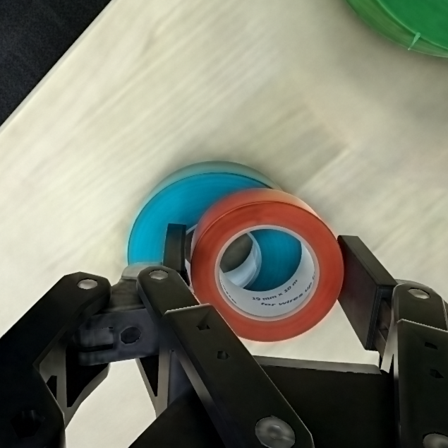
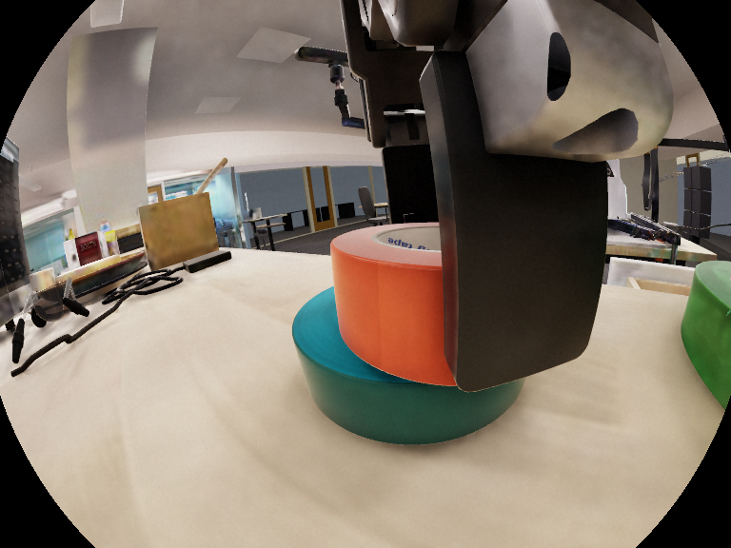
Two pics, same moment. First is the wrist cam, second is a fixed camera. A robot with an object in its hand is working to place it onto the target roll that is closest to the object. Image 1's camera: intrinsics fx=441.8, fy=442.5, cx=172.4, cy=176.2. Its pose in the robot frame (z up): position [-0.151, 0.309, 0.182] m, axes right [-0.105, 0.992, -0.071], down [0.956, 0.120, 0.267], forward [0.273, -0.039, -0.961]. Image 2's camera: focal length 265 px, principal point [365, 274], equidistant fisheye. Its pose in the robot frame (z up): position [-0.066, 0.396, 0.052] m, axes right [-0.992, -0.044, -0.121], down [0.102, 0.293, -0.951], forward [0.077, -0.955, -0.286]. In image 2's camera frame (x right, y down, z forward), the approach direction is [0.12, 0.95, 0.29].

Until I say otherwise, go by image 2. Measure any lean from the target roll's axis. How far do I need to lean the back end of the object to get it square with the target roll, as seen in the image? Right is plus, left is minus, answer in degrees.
-3.6°

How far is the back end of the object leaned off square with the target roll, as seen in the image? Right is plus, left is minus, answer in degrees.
3.6°

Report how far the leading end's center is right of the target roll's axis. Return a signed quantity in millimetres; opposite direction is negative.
9.1

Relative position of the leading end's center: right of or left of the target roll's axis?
Right

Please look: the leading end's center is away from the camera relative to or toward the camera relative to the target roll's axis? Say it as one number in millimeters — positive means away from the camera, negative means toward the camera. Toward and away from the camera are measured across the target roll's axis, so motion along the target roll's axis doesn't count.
-13.9
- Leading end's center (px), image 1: [258, 252]
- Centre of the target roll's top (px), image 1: [217, 260]
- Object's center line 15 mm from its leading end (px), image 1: [264, 267]
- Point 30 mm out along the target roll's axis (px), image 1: [219, 301]
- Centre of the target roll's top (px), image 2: [413, 301]
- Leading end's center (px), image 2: [447, 315]
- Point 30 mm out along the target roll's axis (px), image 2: [405, 198]
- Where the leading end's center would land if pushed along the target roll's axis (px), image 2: [447, 322]
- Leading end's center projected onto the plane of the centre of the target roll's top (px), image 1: [258, 250]
